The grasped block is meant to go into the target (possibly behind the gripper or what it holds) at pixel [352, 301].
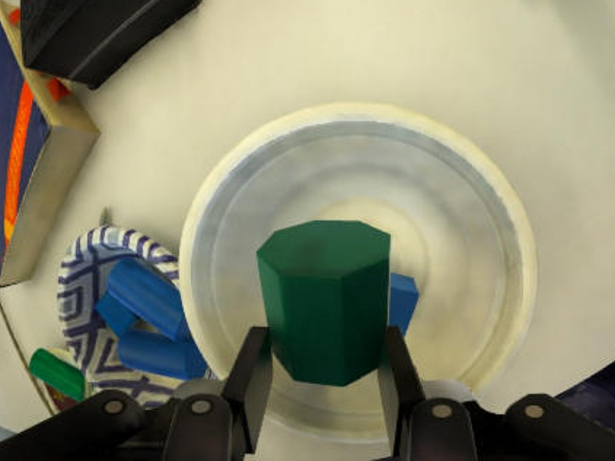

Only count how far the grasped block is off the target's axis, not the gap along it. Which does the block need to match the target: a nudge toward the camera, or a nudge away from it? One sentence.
It needs a nudge away from the camera.
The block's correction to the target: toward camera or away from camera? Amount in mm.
Away from camera, 12.6 mm.
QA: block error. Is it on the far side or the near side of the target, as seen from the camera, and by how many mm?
Near side, 12.6 mm
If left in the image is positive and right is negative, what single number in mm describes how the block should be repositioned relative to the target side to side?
-8.3 mm
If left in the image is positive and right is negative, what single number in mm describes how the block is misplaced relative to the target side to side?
+8.3 mm
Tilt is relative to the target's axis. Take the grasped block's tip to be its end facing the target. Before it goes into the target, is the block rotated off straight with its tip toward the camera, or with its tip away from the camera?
It's rotated with its tip toward the camera.
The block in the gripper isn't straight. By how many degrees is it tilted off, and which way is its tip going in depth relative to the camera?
14°, tip toward the camera
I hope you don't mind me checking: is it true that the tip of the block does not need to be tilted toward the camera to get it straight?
Yes
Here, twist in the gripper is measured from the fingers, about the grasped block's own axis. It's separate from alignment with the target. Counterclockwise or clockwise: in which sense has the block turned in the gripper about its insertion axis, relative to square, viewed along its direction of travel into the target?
Counterclockwise
